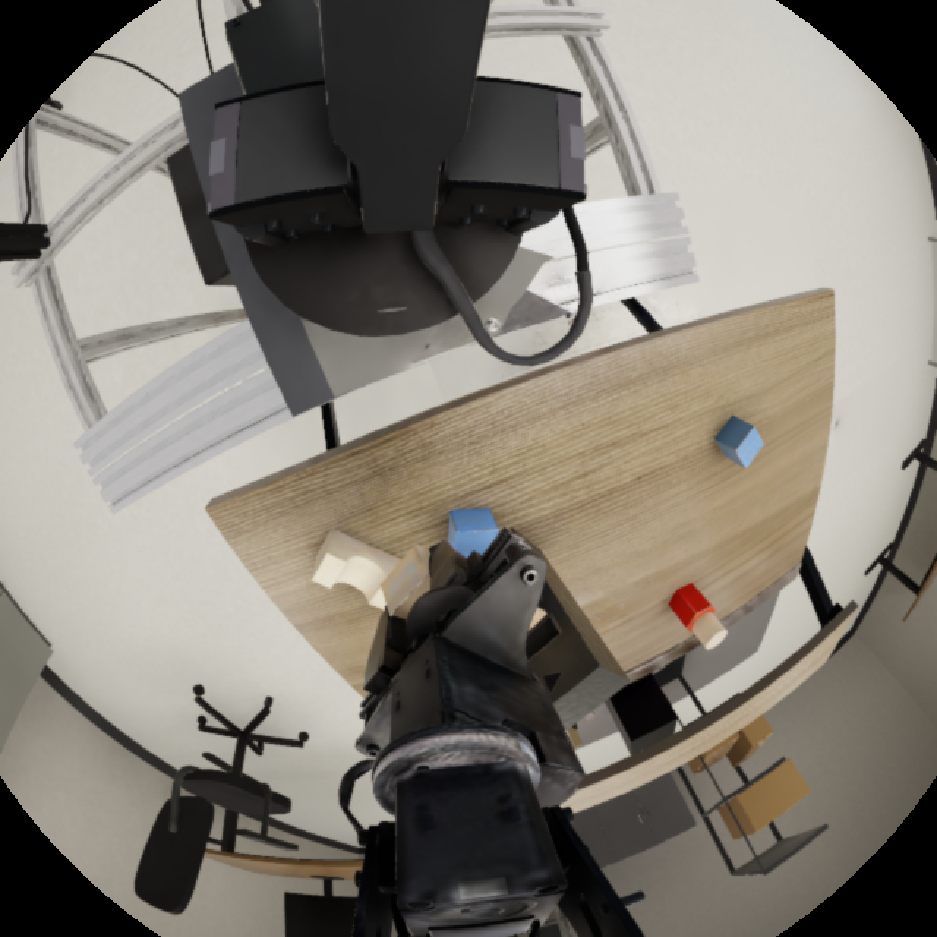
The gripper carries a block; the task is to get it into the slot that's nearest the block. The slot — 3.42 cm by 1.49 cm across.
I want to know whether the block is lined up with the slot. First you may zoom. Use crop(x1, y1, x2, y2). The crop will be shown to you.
crop(390, 450, 640, 700)
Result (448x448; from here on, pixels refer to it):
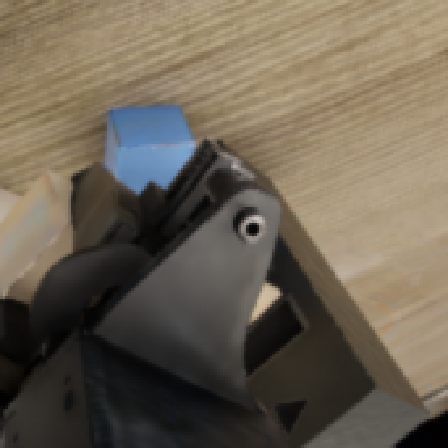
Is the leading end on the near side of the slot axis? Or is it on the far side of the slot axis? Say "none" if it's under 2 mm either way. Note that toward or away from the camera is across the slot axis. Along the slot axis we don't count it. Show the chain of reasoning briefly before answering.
Leading end at (250, 320), slot at (256, 347)
Gap along the axis ≈ 4.9 mm
Pushed straight in, it lands at (259, 325)
Its miss has a component of 8.6 px to the far side
Scale that way ≈ 2.17 px/mm
Offset = 8.6 / 2.17 = 4.0 mm
Final answer: Far side
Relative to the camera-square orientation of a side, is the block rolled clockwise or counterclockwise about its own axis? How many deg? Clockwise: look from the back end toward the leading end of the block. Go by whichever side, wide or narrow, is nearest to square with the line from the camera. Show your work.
Across its leading end, its midline runs from (221, 347) to (280, 291)
Square to the camera, that would run from (235, 360) to (265, 279)
So it's rolled about 34° clockwise
Final answer: 34° clockwise
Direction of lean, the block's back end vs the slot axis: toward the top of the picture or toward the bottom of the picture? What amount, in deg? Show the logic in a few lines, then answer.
Leading end at (250, 320)
50 mm back along its center line: (140, 282)
If it were straight, that would be at (143, 258)
The difference has a component of 21.7 px toward the bottom of the picture
At about 3.5 px/mm, that's 21.7 / 3.5 = 6.2 mm
Its back end leans asin(6.2 / 50) = 7° that way, so its leading end points toward the top of the picture
Final answer: 7° down
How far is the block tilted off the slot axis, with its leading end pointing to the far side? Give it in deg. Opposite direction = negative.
5
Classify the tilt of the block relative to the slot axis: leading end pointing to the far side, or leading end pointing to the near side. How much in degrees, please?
5° to the far side
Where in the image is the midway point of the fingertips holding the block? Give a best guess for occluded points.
(69, 248)
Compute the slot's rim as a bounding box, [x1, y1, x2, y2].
[212, 298, 304, 394]
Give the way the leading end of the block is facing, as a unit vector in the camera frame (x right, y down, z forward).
[0.71, 0.48, 0.51]
